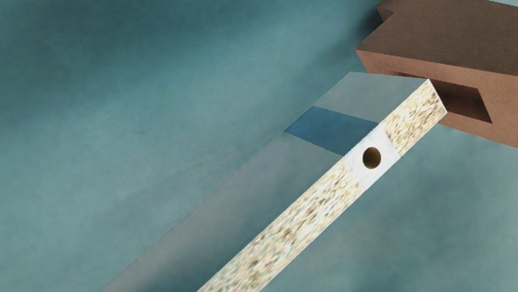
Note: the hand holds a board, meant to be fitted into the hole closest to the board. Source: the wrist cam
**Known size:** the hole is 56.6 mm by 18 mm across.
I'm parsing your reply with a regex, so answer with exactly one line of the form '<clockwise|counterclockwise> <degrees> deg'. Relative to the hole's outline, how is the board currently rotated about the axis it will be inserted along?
counterclockwise 7 deg
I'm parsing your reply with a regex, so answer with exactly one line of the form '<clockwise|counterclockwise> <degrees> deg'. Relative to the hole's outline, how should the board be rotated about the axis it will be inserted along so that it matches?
clockwise 7 deg
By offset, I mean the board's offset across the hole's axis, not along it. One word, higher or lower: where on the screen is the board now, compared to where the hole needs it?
higher
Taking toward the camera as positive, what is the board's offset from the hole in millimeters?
8.8 mm
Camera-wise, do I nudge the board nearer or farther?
farther
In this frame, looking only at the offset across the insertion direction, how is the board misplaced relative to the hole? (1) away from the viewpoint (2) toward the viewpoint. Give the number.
2
